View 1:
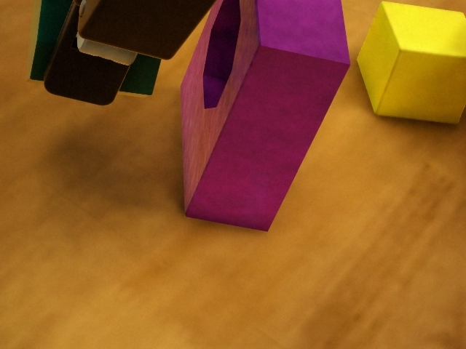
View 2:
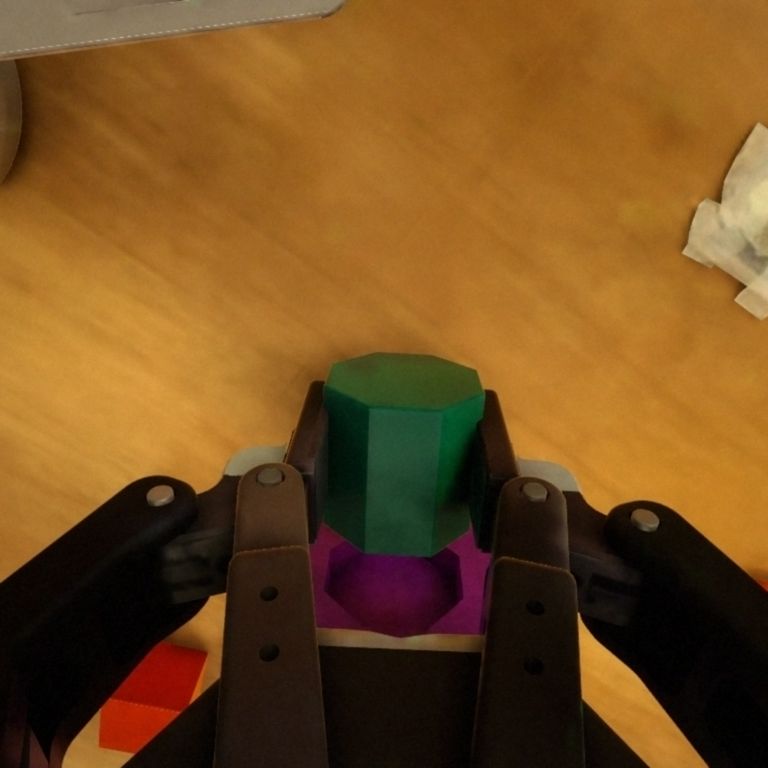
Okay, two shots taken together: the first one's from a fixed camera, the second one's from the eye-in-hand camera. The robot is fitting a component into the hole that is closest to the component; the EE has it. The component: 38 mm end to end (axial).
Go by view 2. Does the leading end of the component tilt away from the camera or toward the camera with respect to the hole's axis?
Toward
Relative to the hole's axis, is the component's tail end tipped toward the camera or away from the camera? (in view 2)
Away
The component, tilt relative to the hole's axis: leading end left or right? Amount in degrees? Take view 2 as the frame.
0.5° right
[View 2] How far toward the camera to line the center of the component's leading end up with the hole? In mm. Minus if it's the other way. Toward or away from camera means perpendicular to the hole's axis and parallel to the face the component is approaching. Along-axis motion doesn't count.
0
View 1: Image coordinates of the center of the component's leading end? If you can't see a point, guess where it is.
[155, 37]
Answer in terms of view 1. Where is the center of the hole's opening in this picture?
[221, 49]
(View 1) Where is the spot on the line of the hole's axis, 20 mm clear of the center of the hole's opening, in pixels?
[160, 36]
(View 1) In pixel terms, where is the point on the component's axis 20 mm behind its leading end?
[92, 28]
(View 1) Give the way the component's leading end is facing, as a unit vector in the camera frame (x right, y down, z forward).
[0.97, 0.12, 0.20]
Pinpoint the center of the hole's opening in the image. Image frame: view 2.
[395, 572]
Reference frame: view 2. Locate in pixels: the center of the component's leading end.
[397, 510]
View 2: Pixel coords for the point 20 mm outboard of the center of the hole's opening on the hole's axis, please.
[399, 516]
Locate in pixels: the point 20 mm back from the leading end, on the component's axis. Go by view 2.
[401, 443]
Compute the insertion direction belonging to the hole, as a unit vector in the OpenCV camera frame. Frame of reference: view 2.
[-0.04, 0.90, 0.44]
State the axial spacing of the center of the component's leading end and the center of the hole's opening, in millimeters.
21
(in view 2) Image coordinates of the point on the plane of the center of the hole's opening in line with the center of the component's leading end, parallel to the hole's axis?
[393, 571]
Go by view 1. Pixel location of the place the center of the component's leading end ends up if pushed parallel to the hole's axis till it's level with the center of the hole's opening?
[220, 51]
